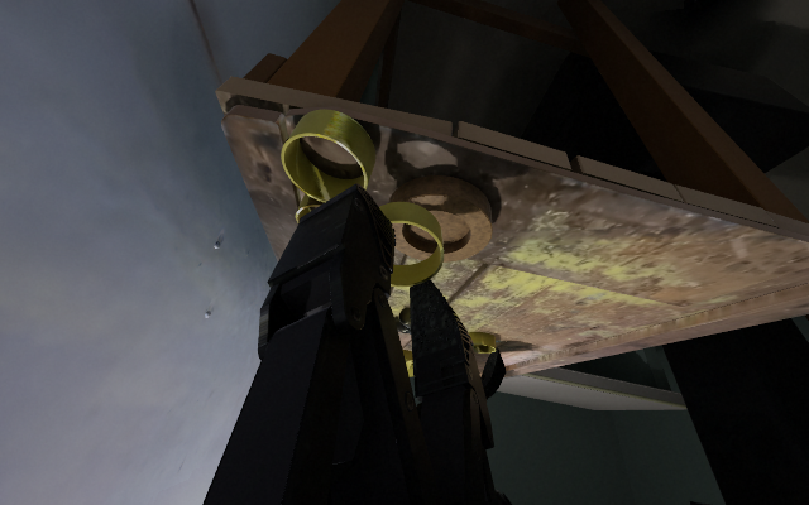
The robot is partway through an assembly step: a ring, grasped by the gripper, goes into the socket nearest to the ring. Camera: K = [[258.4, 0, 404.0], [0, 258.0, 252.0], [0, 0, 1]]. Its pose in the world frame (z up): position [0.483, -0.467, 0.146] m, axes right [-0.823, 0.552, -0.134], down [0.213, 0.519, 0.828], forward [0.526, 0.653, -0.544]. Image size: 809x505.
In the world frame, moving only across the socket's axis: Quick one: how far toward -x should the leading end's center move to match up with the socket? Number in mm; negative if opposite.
5.9
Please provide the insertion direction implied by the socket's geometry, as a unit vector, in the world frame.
[0.00, 0.00, -1.00]
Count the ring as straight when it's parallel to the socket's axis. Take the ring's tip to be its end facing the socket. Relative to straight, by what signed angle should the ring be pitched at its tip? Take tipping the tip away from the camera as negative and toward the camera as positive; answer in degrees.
+17°
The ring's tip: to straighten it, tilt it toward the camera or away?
Toward, by 17°.
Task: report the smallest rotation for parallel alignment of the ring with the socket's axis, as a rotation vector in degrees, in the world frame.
[-12, 13, 0]
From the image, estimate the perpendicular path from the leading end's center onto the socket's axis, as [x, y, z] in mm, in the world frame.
[-5.9, 31.3, 0.0]
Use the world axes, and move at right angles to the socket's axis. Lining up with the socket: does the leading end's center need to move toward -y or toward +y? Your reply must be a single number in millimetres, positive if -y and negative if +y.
-31.3
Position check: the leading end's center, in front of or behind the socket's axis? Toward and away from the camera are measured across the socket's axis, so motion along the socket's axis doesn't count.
In front
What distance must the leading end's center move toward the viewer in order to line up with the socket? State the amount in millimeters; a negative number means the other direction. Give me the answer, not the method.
-22.1
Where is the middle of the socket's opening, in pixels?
(435, 234)
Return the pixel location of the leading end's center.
(402, 237)
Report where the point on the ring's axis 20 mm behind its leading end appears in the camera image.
(400, 257)
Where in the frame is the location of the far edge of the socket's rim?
(431, 253)
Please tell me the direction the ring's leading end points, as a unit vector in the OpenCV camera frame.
[0.05, -0.64, 0.77]
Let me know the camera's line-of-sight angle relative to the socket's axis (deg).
52°
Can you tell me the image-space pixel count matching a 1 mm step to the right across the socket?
1.3
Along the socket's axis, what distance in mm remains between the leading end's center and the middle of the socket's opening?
22.5 mm
